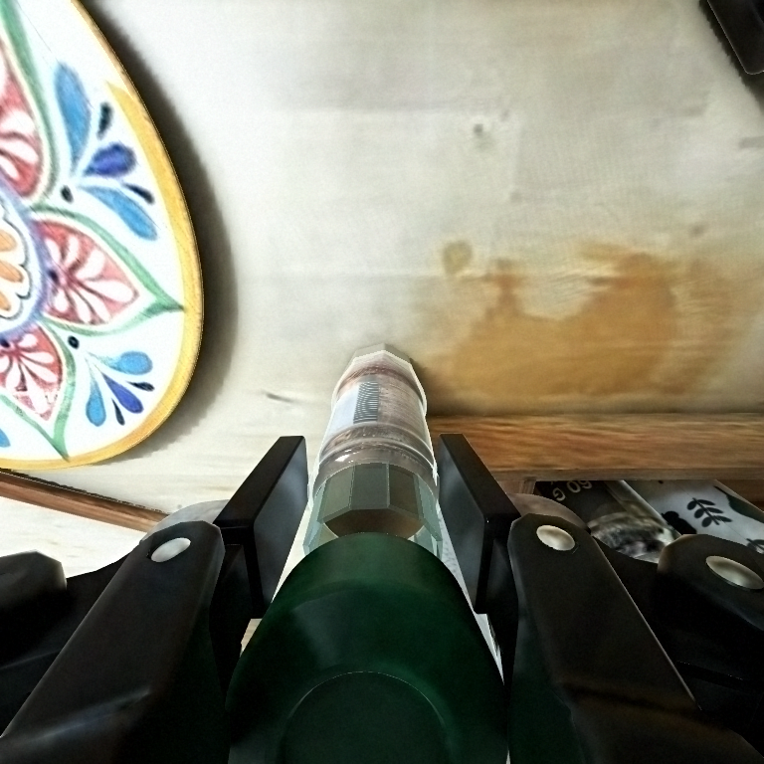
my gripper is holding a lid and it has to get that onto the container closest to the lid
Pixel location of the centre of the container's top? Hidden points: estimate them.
(373, 555)
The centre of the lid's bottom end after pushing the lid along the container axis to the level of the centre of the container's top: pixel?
(373, 555)
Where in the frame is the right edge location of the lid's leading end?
(472, 637)
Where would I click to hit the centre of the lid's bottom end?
(370, 634)
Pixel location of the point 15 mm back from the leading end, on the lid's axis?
(366, 722)
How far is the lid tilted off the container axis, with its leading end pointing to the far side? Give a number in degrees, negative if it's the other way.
25.5
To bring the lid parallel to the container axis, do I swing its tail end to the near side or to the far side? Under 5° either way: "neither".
far side
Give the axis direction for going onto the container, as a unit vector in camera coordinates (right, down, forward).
[0.00, -0.41, 0.91]
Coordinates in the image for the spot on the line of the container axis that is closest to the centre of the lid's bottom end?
(371, 634)
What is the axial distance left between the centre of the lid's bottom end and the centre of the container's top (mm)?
16 mm
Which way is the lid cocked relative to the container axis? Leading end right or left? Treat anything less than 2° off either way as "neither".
neither
